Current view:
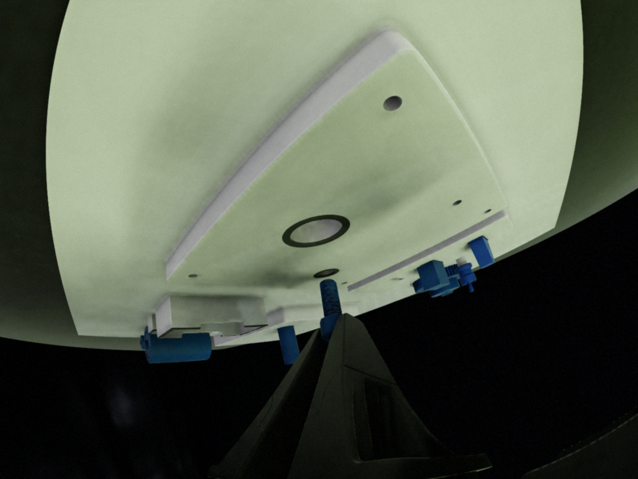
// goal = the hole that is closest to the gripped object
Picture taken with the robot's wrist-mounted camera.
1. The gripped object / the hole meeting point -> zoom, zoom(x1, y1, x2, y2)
zoom(270, 240, 370, 340)
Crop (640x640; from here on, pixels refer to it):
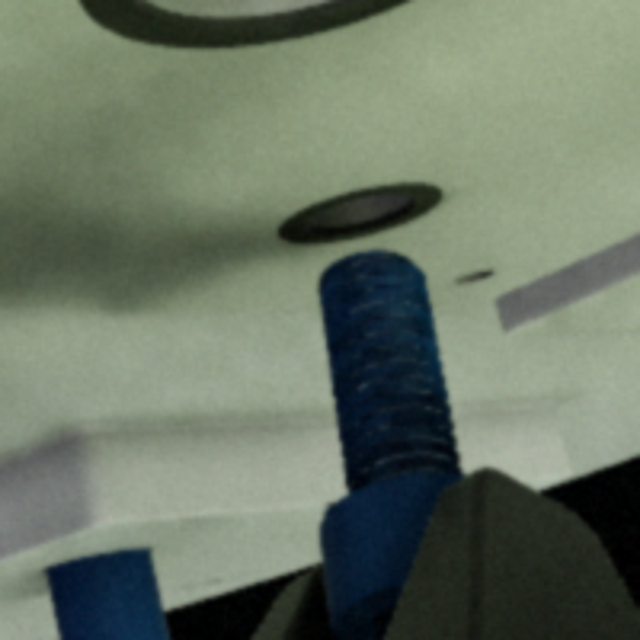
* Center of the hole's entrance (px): (360, 214)
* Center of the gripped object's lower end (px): (371, 281)
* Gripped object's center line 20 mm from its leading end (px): (409, 512)
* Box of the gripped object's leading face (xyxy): [318, 248, 424, 313]
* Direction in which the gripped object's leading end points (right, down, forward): [-0.11, -0.70, 0.71]
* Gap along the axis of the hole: 5.2 mm
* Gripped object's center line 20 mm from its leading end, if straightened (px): (436, 539)
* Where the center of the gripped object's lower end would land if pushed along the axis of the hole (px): (355, 217)

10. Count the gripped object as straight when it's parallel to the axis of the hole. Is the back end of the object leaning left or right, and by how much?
Left, 4°

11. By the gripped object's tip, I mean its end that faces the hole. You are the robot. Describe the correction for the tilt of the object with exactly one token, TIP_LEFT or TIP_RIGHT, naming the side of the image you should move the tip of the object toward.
TIP_LEFT

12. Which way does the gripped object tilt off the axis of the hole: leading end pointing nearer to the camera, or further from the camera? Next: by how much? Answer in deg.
Further, 22 deg

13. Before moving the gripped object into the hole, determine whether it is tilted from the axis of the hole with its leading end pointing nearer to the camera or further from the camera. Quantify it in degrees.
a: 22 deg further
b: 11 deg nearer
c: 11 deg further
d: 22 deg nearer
a

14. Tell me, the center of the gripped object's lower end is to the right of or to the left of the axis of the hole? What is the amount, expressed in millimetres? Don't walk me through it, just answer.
Left, 0.4 mm

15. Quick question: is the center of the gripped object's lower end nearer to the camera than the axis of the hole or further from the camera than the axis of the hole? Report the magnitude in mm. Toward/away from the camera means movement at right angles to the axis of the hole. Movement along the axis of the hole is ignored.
Further, 0.3 mm

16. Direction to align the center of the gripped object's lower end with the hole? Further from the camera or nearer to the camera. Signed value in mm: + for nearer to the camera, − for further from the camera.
0.3
